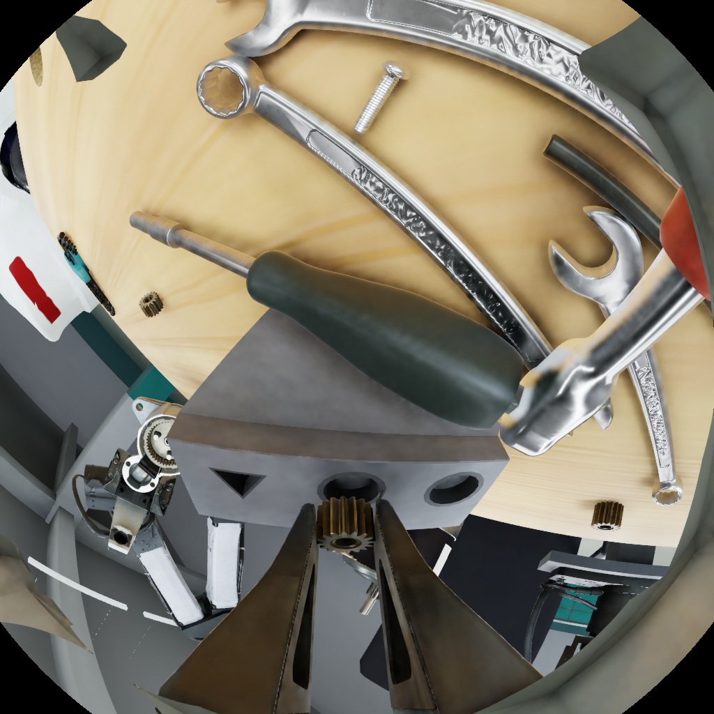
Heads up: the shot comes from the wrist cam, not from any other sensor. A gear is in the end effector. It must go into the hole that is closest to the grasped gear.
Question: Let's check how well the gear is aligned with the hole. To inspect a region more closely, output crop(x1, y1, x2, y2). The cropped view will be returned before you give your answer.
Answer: crop(250, 450, 380, 580)
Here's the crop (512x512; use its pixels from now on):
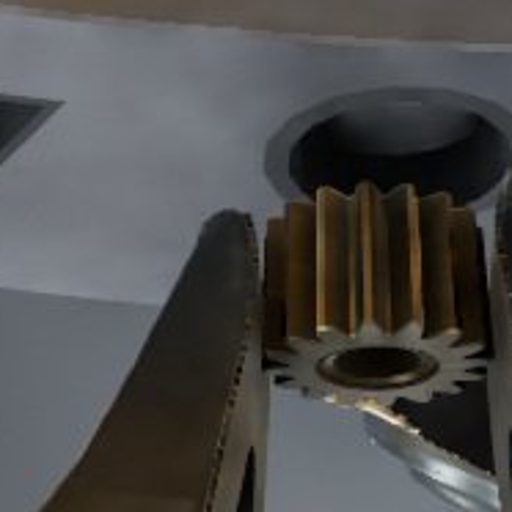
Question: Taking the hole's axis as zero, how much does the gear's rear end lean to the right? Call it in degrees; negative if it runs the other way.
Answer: -1
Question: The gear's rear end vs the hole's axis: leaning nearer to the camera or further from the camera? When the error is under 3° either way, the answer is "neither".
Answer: neither
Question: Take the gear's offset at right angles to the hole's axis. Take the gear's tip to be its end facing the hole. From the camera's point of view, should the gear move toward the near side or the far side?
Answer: Toward the far side.
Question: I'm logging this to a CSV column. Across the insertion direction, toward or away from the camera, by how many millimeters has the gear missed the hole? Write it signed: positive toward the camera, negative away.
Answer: 2
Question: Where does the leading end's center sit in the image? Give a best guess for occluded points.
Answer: [373, 233]
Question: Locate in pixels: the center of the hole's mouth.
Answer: [400, 164]
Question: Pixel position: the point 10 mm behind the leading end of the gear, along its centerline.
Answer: [376, 336]
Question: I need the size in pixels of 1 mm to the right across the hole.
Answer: 11.0
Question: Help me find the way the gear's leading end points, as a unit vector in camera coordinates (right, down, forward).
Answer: [-0.05, -0.54, 0.84]
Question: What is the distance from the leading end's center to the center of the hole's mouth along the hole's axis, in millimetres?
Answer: 8
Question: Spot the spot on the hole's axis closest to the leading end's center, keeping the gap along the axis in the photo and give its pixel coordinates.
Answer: [405, 243]
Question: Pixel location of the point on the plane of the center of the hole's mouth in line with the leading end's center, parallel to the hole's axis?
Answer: [369, 154]
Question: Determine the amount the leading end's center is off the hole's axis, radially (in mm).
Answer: 3
